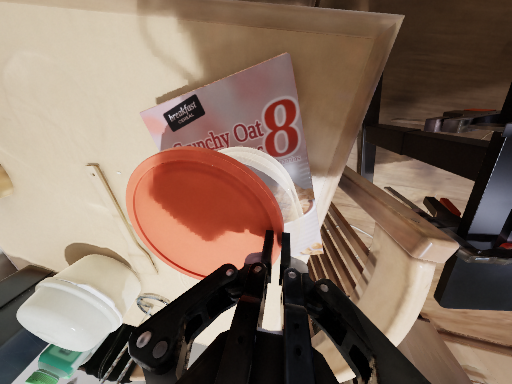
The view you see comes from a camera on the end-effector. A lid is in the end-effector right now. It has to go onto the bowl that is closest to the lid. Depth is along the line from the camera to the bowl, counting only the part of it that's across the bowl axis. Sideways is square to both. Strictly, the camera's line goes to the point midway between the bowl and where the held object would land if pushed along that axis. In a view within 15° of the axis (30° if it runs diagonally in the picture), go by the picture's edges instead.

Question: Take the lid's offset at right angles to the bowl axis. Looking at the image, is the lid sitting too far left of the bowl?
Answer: Yes
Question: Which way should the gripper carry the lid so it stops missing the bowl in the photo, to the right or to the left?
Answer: It should carry it to the right.
